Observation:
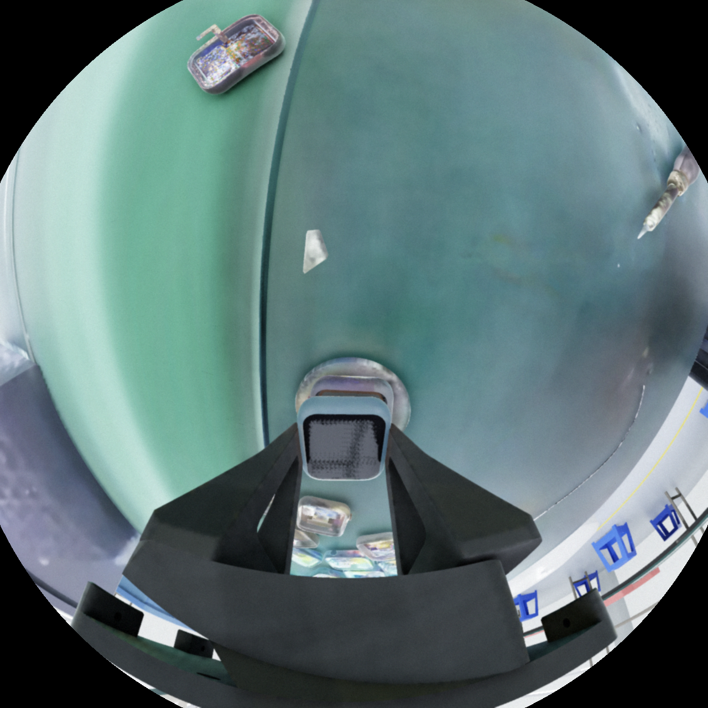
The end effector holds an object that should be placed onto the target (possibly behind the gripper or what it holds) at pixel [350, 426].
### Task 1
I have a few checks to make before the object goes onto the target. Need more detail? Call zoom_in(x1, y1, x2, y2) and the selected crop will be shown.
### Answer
zoom_in(260, 370, 410, 520)
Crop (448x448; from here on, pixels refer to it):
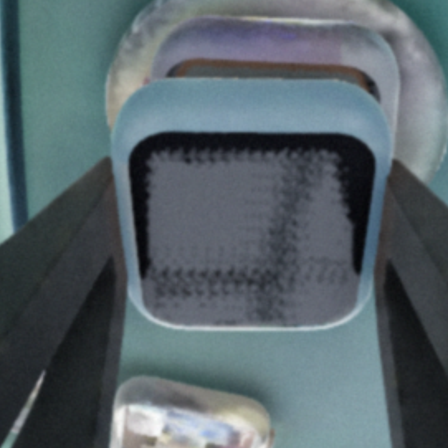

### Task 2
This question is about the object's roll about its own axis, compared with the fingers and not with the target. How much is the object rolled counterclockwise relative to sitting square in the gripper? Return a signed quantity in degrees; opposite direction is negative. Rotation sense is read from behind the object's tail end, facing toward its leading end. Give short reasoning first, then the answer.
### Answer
Across its leading end, its midline runs from (124, 195) to (375, 197)
Square in the fingers, that would run from (124, 197) to (375, 195)
So it's rolled about 1° clockwise
=> -1

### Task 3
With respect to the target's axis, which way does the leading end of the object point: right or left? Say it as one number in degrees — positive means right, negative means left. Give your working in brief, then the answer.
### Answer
Leading end at (250, 198)
10 mm back along its center line: (251, 247)
If it were straight, that would be at (240, 246)
The difference has a component of 10.0 px right
At about 7.4 px/mm, that's 10.0 / 7.4 = 1.4 mm
Its tail end leans asin(1.4 / 10) = 8° that way, so its leading end points left
=> -8

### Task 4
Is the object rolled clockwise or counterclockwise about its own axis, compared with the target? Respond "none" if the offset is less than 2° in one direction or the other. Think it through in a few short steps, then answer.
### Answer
Across its leading end, its midline runs from (124, 195) to (375, 197)
Matched to the target, that would run from (125, 199) to (375, 193)
So it's rolled about 3° clockwise
=> clockwise

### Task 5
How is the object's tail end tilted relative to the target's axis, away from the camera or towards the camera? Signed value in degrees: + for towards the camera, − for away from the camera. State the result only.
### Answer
1

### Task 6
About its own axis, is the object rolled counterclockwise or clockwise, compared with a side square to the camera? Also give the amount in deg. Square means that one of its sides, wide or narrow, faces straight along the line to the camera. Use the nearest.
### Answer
1° clockwise
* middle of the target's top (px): (271, 169)
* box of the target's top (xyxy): [156, 55, 387, 261]
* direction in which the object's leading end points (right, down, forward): [-0.04, -0.42, 0.91]
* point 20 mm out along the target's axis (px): (255, 264)
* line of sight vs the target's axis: 41°
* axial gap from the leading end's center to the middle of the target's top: 7.0 mm
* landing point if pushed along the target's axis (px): (256, 167)
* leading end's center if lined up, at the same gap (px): (265, 200)
